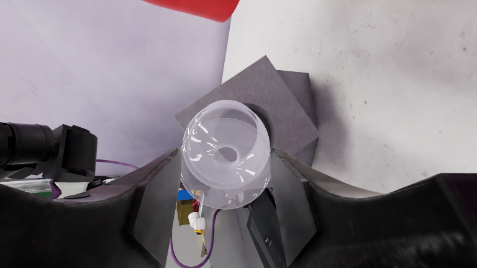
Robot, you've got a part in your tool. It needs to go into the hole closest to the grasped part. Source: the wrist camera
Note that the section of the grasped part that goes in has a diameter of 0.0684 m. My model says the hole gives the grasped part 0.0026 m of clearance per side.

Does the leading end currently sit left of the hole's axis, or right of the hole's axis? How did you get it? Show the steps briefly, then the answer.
Leading end at [227, 132], hole at [245, 134]
Gap along the axis ≈ 27.0 mm
Pushed straight in, it lands at [226, 133]
Its miss has a component of 19.5 px left
Scale that way ≈ 0.86 px/mm
Offset = 19.5 / 0.86 = 22.7 mm
Final answer: left
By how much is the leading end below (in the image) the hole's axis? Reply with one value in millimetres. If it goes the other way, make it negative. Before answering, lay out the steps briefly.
Leading end at [227, 132], hole at [245, 134]
Gap along the axis ≈ 27.0 mm
Pushed straight in, it lands at [226, 133]
Its miss has a component of 0.6 px up in the image
Scale that way ≈ 0.86 px/mm
Offset = 0.6 / 0.86 = 0.7 mm
Final answer: -0.7
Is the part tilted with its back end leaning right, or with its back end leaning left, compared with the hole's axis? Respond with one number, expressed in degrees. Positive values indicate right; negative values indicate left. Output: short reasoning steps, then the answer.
Leading end at [227, 132]
50 mm back along its center line: [226, 143]
If it were straight, that would be at [228, 129]
The difference has a component of 1.9 px left
At about 1.19 px/mm, that's 1.9 / 1.19 = 1.6 mm
Its back end leans asin(1.6 / 50) = 2° that way, so its leading end points right
Final answer: -2
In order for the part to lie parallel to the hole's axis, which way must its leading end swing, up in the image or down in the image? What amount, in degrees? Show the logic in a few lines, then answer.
Leading end at [227, 132]
50 mm back along its center line: [226, 143]
If it were straight, that would be at [228, 129]
The difference has a component of 13.3 px down in the image
At about 1.18 px/mm, that's 13.3 / 1.18 = 11.3 mm
Its back end leans asin(11.3 / 50) = 13° that way, so its leading end points up in the image
Final answer: down, 13 deg
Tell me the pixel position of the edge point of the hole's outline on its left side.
[213, 134]
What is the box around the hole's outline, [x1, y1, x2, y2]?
[214, 103, 277, 166]
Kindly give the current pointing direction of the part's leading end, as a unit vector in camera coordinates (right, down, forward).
[-0.04, -0.18, 0.98]
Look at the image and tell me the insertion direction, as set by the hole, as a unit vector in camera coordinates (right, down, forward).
[-0.07, 0.05, 1.00]
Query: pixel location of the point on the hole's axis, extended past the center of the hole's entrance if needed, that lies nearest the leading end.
[248, 133]
